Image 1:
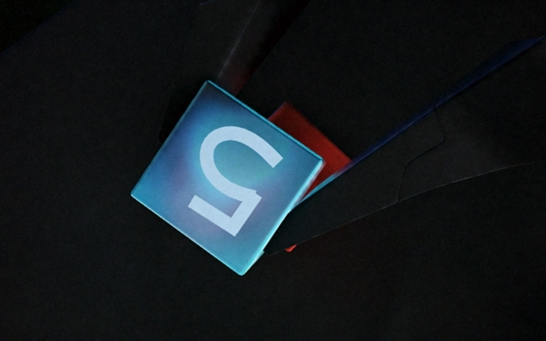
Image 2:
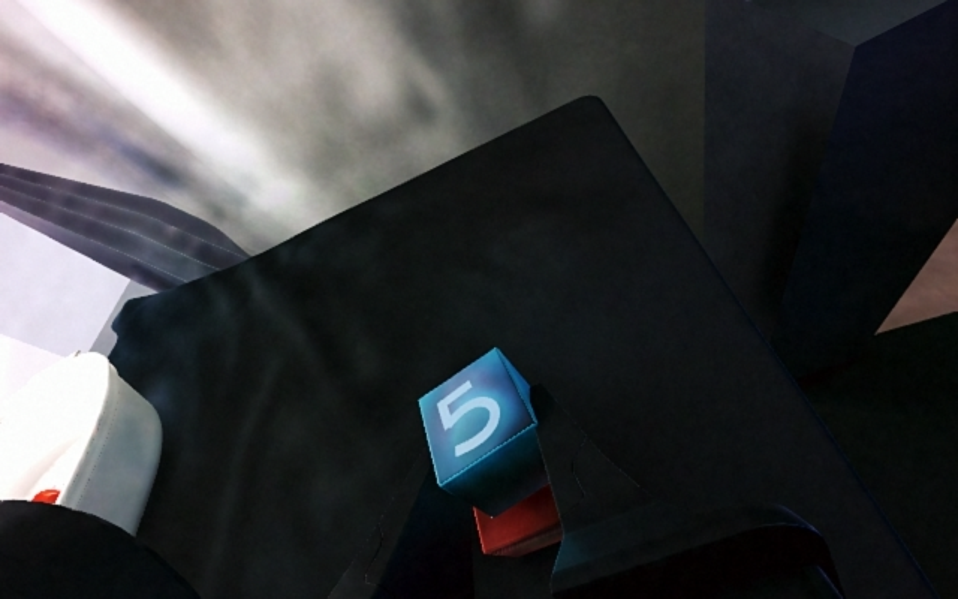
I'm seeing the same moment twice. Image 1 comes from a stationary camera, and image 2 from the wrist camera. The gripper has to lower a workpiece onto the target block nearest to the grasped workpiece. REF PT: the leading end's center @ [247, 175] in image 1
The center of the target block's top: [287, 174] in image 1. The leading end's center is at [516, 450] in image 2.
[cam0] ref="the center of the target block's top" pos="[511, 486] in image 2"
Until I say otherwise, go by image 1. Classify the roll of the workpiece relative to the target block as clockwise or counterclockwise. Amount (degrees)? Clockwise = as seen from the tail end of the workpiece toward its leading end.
9° counterclockwise
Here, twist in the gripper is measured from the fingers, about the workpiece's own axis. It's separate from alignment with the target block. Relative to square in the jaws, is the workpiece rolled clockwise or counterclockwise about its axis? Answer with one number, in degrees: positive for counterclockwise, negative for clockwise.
11
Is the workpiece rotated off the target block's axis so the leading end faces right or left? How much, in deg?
5° right
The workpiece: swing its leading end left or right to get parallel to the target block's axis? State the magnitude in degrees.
5° left
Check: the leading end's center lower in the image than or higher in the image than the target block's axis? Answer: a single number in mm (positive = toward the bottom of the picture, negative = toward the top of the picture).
1.1
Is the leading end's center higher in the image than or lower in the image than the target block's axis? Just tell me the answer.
lower
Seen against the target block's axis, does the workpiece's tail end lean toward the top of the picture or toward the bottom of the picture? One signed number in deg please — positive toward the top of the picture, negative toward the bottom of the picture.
-8
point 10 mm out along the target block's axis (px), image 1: [287, 168]
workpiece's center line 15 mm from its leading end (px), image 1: [237, 176]
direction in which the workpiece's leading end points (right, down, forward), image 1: [0.12, 0.00, 0.99]
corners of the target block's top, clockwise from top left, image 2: [461, 458], [537, 424], [572, 520], [482, 555]
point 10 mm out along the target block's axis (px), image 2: [499, 481]
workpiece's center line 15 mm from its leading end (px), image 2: [494, 431]
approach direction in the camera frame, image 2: [0.42, 0.52, 0.74]
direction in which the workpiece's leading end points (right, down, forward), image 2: [0.49, 0.62, 0.61]
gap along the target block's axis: 5.5 mm
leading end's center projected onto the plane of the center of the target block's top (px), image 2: [521, 454]
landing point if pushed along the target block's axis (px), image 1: [249, 178]
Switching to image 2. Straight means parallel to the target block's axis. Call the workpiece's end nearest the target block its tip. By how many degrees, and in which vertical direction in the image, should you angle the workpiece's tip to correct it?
5° up
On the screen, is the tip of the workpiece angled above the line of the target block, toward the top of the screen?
No
